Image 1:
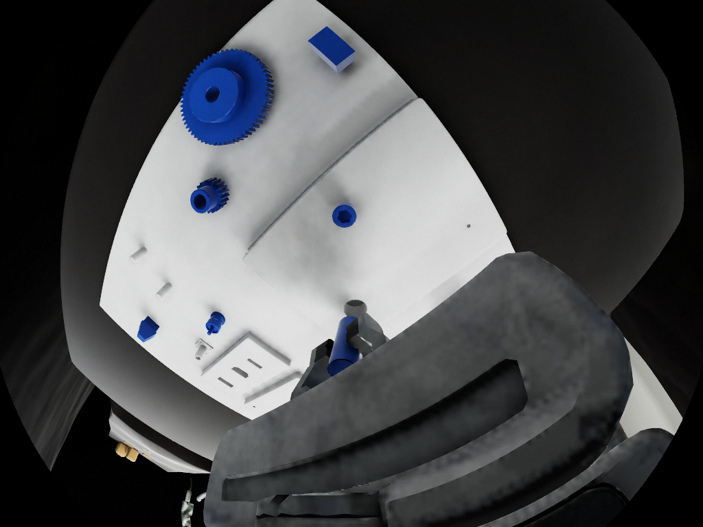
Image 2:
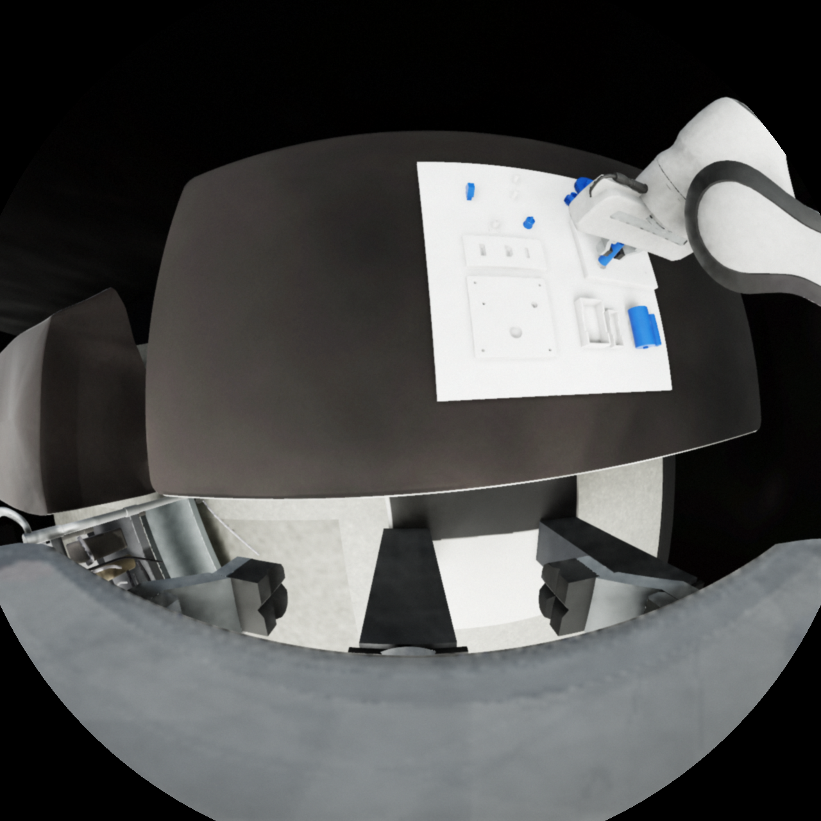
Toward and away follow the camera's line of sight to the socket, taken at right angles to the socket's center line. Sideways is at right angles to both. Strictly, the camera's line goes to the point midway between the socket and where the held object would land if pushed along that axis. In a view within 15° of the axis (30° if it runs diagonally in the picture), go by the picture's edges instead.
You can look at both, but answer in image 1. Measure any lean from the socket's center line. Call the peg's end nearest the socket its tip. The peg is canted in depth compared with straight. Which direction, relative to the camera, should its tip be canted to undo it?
Toward the camera
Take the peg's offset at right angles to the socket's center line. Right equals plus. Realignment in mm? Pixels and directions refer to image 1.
4 mm
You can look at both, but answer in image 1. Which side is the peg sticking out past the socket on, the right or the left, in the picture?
left
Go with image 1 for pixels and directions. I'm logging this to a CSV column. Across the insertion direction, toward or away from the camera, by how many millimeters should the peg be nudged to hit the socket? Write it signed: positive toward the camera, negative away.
6
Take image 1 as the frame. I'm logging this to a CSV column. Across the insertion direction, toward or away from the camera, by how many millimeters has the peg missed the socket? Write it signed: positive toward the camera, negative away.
-6
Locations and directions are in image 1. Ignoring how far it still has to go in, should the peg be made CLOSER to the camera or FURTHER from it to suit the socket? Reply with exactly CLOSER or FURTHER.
CLOSER
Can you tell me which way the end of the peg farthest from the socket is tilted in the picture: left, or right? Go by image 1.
Left
